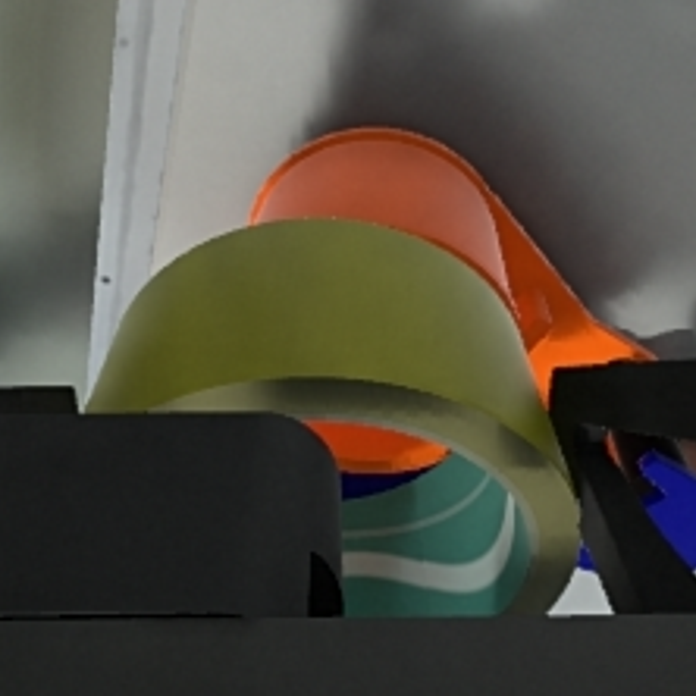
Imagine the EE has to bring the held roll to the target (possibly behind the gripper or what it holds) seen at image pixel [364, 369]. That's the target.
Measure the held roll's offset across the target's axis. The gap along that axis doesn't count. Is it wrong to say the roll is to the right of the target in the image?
Yes
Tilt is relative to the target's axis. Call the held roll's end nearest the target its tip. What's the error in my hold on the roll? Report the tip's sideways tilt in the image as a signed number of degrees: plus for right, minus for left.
-5.4°
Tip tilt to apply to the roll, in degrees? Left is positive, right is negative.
-5.4°
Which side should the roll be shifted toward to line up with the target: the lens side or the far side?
the lens side
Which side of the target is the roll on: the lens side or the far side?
the far side
